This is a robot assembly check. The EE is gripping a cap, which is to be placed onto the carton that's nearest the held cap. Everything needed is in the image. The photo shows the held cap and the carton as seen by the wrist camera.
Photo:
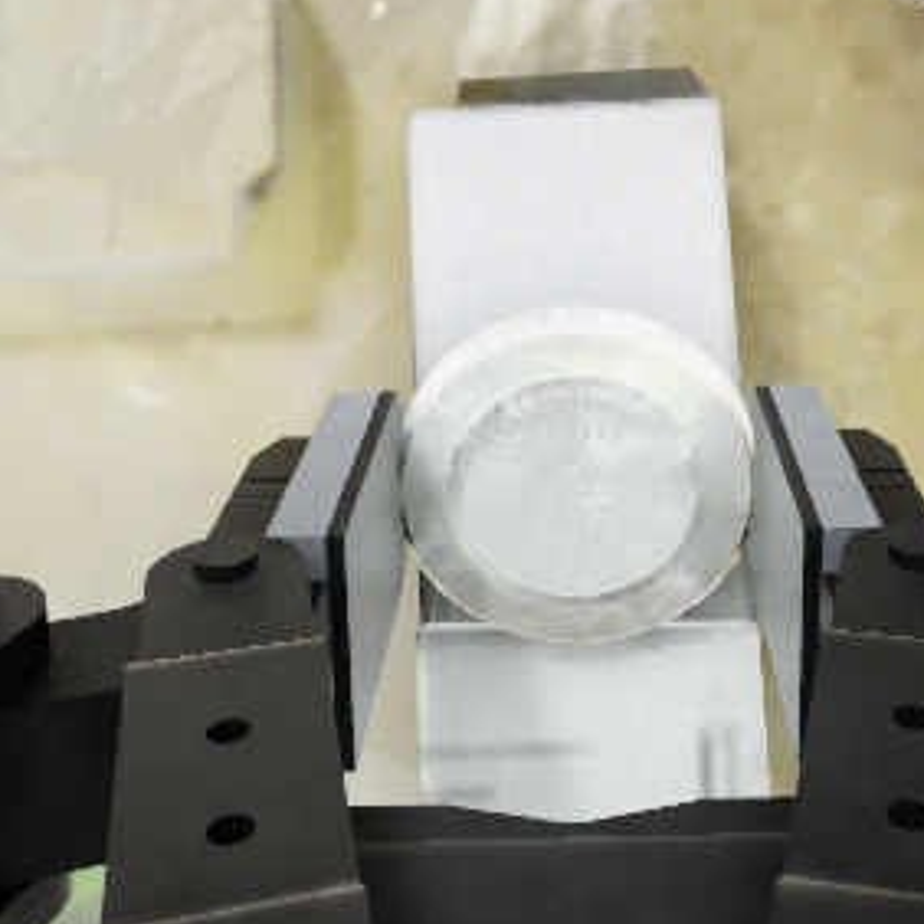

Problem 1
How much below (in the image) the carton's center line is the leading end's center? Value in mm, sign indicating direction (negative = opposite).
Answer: 10.0
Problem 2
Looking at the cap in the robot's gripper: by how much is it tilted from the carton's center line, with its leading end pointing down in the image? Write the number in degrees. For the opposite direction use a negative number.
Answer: -20.3
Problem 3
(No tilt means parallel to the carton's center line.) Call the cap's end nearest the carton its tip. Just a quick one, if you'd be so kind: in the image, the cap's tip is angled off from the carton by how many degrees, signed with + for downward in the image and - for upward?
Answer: -20.3°
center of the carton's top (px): (579, 369)
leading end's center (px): (577, 468)
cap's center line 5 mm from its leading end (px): (577, 492)
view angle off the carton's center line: 5.7 deg
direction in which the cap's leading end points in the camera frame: [-0.03, -0.31, 0.95]
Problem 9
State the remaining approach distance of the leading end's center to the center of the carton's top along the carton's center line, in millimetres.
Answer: Unclear when looking along the axis: about 2 to 20 mm. A side view would help.
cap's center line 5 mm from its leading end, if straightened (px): (579, 476)
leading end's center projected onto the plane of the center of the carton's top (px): (575, 457)
